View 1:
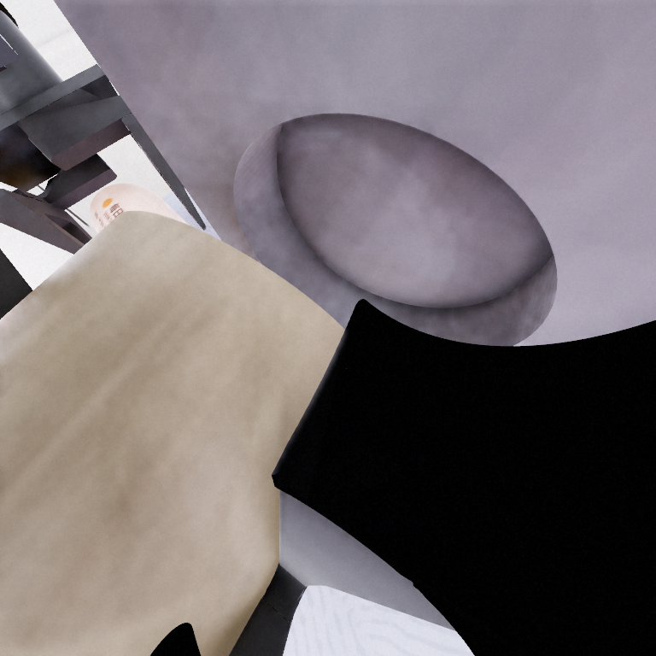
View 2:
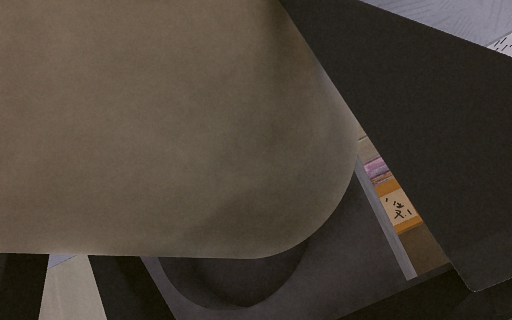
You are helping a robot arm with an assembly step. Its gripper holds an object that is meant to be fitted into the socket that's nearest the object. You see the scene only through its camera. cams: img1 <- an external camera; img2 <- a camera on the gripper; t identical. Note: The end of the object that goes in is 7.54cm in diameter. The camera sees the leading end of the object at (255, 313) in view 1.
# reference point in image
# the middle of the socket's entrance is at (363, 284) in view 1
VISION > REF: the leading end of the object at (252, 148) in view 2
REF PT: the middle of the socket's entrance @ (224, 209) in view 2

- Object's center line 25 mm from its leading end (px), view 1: (205, 387)
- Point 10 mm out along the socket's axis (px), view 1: (347, 315)
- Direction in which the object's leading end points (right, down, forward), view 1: [0.46, -0.83, 0.32]
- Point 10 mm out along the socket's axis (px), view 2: (209, 205)
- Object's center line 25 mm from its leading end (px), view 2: (210, 126)
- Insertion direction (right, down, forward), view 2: [0.50, 0.25, 0.83]
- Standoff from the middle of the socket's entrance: 17.4 mm
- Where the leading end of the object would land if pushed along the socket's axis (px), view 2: (276, 160)
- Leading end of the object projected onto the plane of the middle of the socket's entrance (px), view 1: (284, 270)
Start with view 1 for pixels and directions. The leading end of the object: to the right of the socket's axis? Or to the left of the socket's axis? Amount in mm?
21.8 mm left
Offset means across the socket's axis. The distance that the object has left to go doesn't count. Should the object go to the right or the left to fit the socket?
It should go to the right.
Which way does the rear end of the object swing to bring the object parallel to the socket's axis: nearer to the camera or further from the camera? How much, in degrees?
0 deg
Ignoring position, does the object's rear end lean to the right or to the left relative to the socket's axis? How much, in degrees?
0 deg
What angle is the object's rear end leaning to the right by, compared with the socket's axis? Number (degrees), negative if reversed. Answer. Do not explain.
0
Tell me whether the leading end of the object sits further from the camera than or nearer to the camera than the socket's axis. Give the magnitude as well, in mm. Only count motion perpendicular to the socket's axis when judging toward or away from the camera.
18.7 mm further
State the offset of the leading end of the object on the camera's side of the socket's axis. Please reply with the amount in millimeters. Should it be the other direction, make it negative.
-18.7
